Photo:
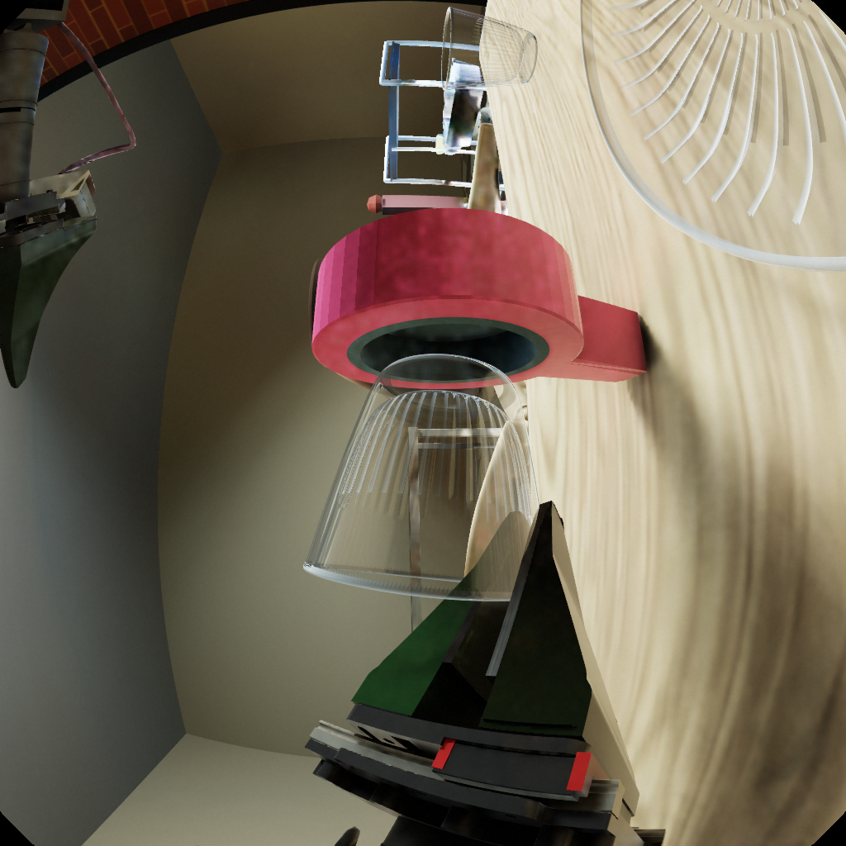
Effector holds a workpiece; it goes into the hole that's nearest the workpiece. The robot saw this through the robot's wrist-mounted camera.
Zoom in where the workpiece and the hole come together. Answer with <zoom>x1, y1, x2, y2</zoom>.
<zoom>340, 240, 720, 620</zoom>
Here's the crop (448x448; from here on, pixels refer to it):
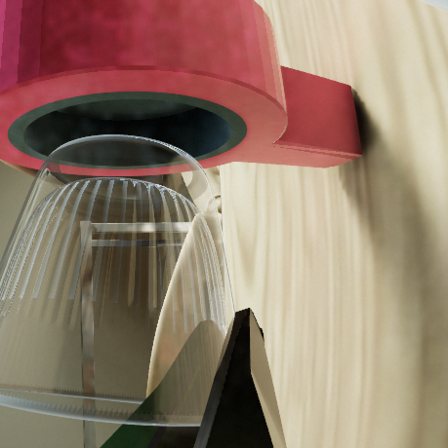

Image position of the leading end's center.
(125, 172)

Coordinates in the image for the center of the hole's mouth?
(127, 139)

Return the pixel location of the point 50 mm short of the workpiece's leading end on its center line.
(111, 318)

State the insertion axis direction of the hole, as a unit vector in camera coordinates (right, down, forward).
[-0.01, -0.99, 0.15]

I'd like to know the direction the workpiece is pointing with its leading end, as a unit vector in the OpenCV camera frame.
[0.11, -0.94, 0.33]

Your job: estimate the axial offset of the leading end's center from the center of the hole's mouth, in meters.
0.008 m

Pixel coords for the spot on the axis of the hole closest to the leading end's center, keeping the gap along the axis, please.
(128, 162)

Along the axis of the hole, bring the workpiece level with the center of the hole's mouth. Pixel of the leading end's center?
(125, 151)

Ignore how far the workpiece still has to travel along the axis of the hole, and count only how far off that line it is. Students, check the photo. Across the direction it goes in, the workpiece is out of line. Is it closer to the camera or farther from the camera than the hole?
Farther

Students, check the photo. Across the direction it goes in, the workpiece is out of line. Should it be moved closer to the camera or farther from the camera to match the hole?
Closer

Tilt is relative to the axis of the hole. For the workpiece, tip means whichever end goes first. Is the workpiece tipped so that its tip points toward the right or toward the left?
Its tip points toward the right.

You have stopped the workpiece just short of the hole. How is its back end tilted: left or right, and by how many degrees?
Left, 6°

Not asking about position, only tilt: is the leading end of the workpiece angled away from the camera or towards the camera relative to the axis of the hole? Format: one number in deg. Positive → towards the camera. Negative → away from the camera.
-11

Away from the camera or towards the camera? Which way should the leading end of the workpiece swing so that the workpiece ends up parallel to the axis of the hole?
Towards

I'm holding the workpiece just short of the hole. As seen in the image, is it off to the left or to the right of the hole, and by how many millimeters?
To the left, 1 mm

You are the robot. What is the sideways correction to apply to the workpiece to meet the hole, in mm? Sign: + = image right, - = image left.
+1 mm
